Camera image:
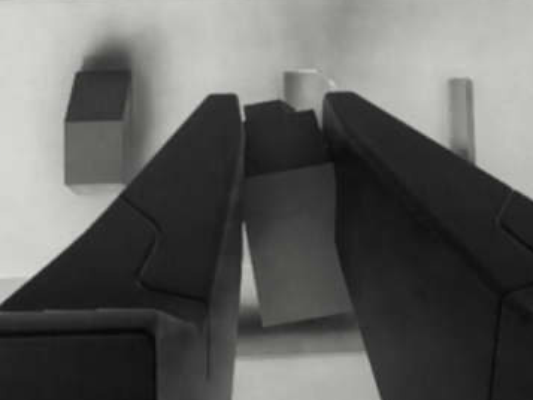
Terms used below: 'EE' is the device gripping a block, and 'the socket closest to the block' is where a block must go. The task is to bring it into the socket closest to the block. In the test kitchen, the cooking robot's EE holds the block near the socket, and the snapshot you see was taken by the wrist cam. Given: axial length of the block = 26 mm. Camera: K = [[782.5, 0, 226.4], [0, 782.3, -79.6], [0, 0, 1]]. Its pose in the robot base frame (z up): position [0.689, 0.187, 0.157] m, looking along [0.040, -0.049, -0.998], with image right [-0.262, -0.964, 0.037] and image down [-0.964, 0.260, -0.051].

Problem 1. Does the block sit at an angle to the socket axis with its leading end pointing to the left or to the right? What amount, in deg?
0 degrees

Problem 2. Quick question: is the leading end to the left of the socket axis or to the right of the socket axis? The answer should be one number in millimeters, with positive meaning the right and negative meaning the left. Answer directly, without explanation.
-8

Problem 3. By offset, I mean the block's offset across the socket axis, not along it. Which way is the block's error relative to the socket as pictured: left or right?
Left

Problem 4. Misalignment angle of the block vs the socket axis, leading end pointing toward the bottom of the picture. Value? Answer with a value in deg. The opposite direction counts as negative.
-14

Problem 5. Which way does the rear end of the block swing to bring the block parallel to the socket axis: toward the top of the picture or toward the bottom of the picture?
Up

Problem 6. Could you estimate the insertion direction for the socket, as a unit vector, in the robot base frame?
[0.00, 0.00, -1.00]

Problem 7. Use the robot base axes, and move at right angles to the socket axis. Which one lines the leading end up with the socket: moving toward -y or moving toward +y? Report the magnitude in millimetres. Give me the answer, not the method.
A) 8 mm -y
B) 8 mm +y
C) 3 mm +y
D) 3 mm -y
A

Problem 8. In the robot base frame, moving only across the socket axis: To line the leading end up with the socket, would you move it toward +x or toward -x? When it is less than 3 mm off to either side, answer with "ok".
ok

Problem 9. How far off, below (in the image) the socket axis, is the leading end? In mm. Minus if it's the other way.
1

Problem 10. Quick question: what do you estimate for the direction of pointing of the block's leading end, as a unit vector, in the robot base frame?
[0.23, -0.06, -0.97]

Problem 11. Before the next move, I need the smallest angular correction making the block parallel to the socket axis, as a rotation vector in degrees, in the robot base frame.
[3, 13, 0]

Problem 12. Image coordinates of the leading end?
(276, 149)

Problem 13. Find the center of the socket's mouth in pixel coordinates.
(311, 122)

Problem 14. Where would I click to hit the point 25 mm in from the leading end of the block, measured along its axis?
(296, 241)

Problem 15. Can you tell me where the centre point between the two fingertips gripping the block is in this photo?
(269, 129)

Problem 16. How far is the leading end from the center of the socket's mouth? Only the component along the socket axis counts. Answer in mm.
Can't tell exactly when looking along the axis: probably 10 to 25 mm. A side view would help.

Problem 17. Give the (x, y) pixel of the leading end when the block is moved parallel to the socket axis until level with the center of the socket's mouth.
(266, 126)
